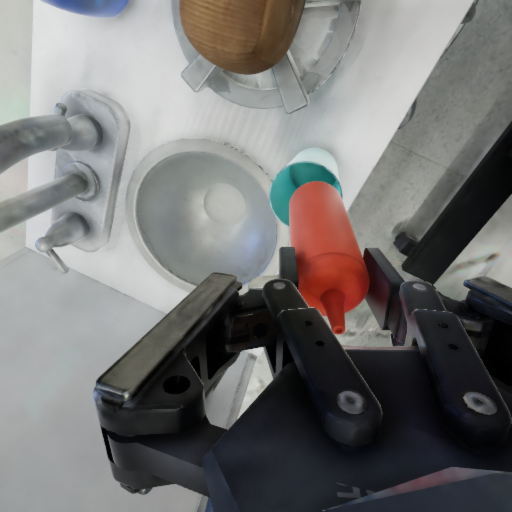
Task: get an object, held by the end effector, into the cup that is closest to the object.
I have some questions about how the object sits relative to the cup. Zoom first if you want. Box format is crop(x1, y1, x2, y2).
crop(140, 110, 410, 380)
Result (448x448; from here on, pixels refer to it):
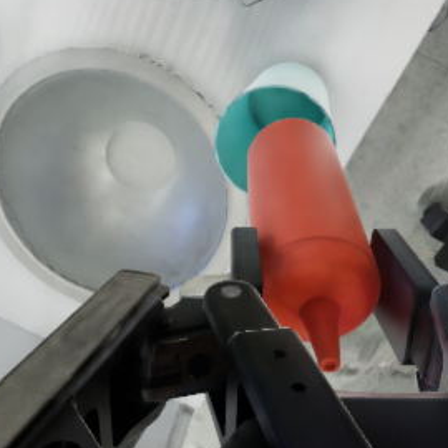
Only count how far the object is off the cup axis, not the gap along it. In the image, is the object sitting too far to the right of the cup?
Yes
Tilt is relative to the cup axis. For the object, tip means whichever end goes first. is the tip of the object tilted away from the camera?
no
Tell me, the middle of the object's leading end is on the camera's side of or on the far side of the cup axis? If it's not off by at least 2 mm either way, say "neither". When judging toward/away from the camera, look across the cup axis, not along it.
neither
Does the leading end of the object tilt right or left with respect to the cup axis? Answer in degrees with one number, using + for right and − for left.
-10
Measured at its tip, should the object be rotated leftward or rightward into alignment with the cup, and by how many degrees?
Rightward, 10°
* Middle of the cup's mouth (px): (273, 146)
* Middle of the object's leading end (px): (290, 157)
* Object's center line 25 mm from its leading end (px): (296, 188)
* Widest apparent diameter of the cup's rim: 117 px
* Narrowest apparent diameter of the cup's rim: 111 px
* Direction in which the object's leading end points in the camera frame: [0.06, -0.55, 0.83]
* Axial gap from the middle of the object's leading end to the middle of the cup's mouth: 5 mm
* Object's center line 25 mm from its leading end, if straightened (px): (284, 182)
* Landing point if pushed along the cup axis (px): (291, 153)
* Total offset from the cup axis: 8 mm
